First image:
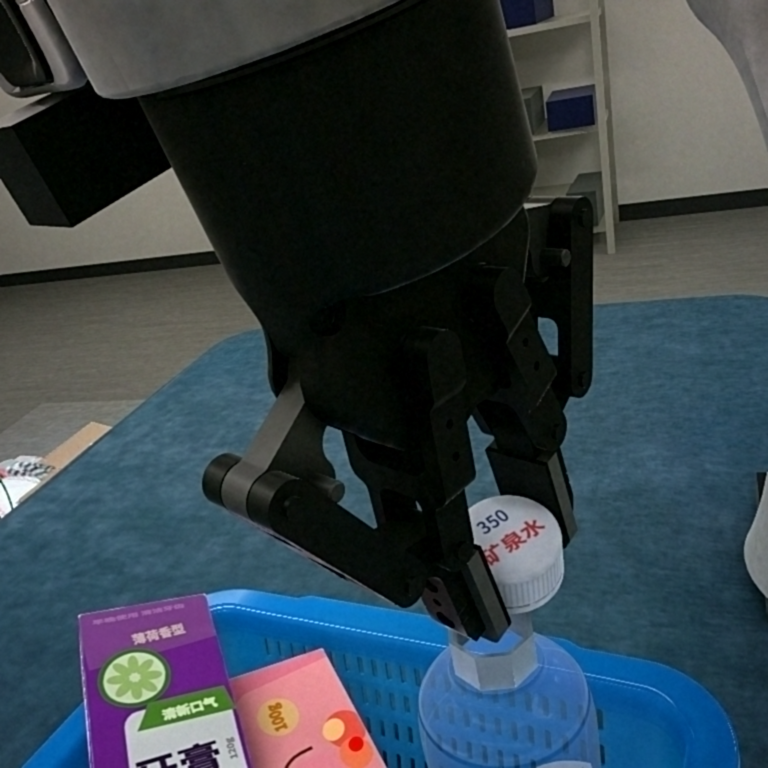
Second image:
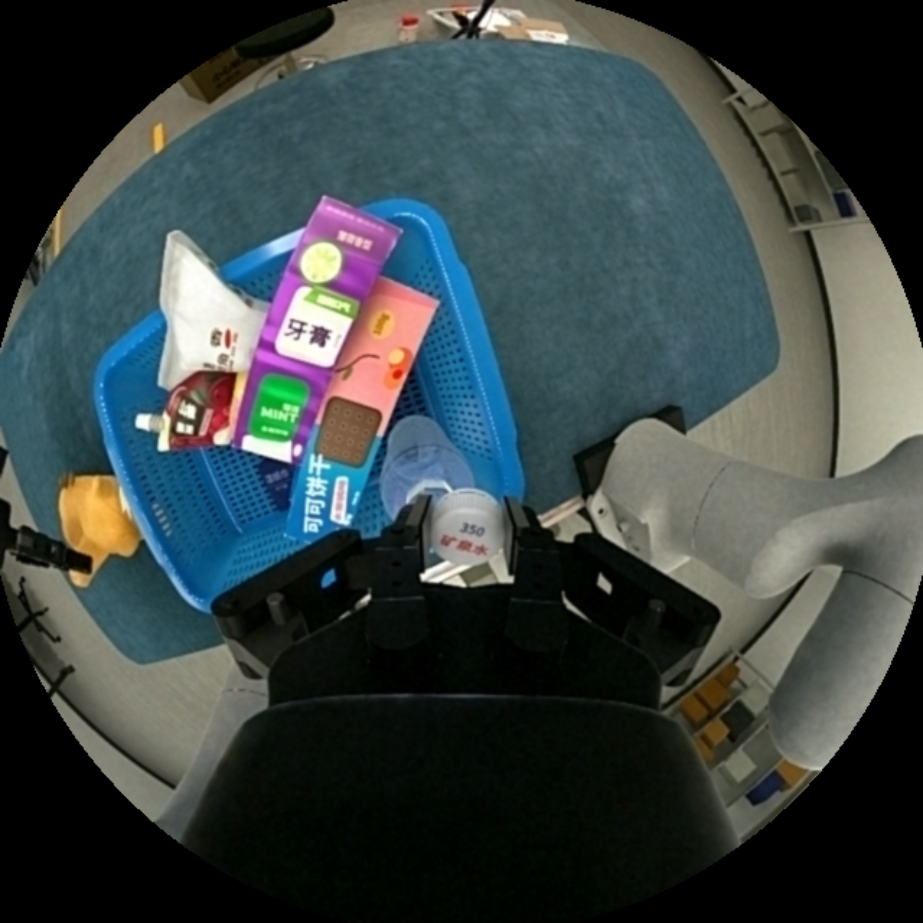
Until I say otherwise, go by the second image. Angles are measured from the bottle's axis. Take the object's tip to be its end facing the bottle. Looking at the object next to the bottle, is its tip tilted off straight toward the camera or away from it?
Its tip is tilted off toward the camera.
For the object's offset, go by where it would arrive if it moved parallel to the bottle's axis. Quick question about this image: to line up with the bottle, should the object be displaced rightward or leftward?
It should be displaced leftward.
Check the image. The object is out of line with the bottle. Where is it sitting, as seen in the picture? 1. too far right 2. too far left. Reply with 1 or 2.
1
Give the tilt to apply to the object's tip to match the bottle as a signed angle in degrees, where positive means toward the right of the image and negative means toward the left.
-14°
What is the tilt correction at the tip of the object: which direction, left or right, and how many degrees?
Left, 14°
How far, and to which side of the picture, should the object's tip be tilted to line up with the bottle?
14° to the left
